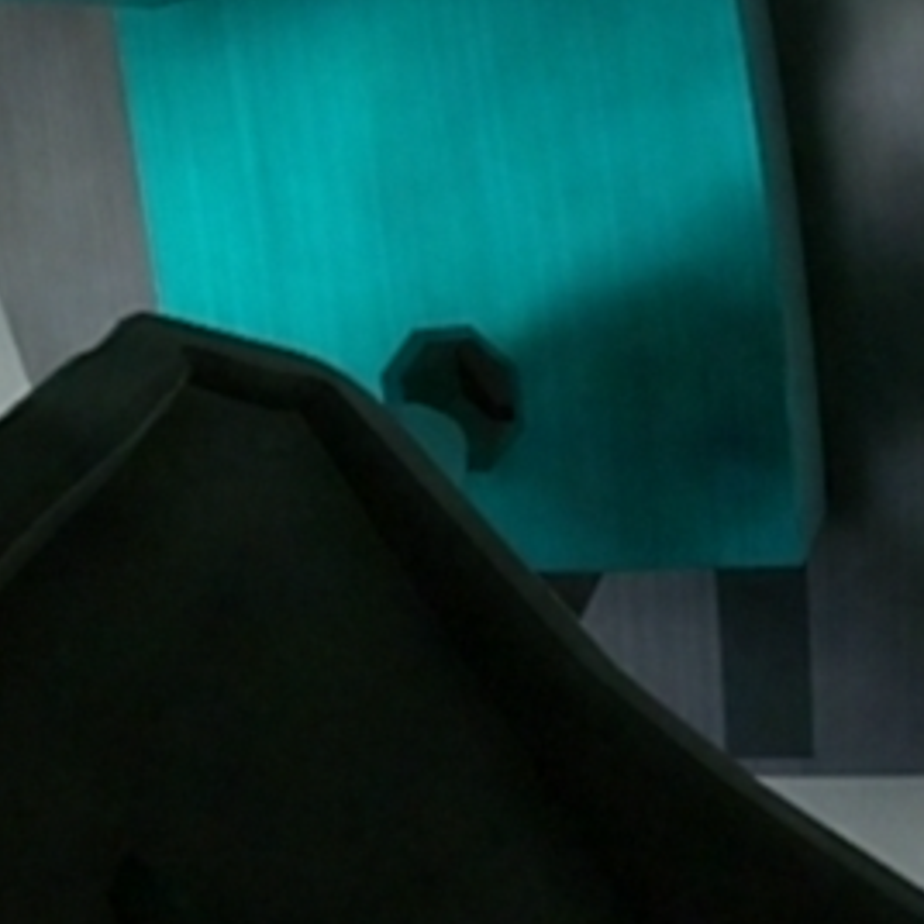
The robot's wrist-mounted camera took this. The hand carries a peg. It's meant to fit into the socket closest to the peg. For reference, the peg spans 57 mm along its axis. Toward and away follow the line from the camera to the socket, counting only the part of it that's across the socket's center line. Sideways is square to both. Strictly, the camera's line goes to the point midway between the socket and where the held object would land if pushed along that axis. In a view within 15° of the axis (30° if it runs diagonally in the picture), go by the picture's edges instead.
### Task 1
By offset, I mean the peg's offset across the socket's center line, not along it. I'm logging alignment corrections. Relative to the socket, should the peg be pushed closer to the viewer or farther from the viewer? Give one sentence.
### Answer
It should be pushed closer to the viewer.
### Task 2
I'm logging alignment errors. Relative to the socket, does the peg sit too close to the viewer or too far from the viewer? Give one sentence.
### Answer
It sits too far from the viewer.
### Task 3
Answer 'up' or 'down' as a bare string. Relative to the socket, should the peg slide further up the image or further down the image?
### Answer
up
